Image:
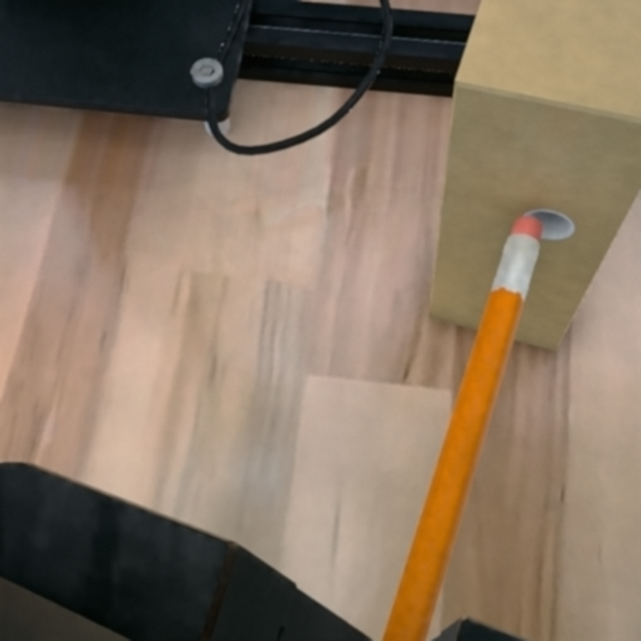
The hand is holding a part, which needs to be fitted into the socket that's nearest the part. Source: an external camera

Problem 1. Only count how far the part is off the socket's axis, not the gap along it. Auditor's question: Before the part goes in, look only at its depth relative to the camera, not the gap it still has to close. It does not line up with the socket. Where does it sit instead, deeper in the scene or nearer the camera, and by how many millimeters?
Nearer the camera, 5.0 mm
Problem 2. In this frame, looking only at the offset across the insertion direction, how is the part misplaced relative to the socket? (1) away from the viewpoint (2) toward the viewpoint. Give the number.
2
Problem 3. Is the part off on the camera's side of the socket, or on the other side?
the camera's side
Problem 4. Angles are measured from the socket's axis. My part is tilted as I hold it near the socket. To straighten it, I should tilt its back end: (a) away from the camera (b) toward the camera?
a
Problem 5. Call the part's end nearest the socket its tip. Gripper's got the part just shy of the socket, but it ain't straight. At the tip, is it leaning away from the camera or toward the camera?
Away
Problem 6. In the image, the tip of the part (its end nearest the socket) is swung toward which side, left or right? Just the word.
right
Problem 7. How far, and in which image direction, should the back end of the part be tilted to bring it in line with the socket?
1.7° to the right
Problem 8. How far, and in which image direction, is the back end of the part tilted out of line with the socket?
1.7° to the left
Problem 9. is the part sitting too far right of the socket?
no
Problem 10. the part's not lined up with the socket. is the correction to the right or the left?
to the right
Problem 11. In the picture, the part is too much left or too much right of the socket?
Too much left
